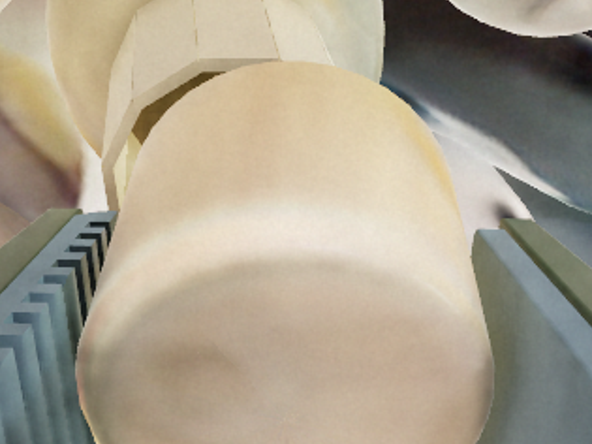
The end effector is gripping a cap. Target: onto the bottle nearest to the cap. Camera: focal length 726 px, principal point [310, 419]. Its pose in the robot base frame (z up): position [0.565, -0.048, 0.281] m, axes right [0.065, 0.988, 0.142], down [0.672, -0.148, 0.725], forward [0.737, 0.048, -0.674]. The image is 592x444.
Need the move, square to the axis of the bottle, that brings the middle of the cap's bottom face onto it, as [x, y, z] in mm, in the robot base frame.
[-2.0, -5.7, 0.0]
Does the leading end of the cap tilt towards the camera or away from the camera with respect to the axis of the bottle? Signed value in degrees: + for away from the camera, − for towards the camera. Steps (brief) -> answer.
If it were straight, the cap would be seen about 33° from end-on
It's seen about 32° from end-on
Its tail end leans 33 - 32 = 1° towards the camera, so its leading end points away from the camera
Answer: 1
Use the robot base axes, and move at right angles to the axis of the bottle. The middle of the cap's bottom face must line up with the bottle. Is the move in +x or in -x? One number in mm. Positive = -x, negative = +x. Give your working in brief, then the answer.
Move right ≈ -5.5 mm, along [-0.06, 1.00, 0.00]
Move away from the camera ≈ -2.3 mm, along [1.00, 0.06, 0.00]
x: -5.5 × -0.06 + -2.3 × 1.0 = -2.0 mm
Answer: 2.0
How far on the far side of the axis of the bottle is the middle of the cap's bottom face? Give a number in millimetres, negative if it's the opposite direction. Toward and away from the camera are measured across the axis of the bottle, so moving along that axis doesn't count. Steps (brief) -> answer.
Leading end at [292, 228], bottle at [241, 196]
Gap along the axis ≈ 5.4 mm
Pushed straight on, it lands at [287, 205]
Its miss has a component of 16.7 px away from the camera
Scale that way ≈ 7.13 px/mm
Offset = 16.7 / 7.13 = 2.3 mm
Answer: 2.3
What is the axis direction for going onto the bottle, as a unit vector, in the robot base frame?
[0.00, 0.00, -1.00]
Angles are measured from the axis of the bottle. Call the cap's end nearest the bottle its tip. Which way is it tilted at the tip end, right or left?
right
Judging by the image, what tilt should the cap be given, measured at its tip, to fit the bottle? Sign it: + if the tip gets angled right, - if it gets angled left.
-7°
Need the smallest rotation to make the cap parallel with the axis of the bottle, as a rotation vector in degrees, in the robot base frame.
[-7, 1, 0]
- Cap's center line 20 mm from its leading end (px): [292, 333]
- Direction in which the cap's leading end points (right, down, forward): [-0.01, -0.72, 0.69]
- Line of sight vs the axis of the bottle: 30°
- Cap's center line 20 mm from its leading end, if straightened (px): [317, 333]
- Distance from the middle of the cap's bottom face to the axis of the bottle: 6.0 mm
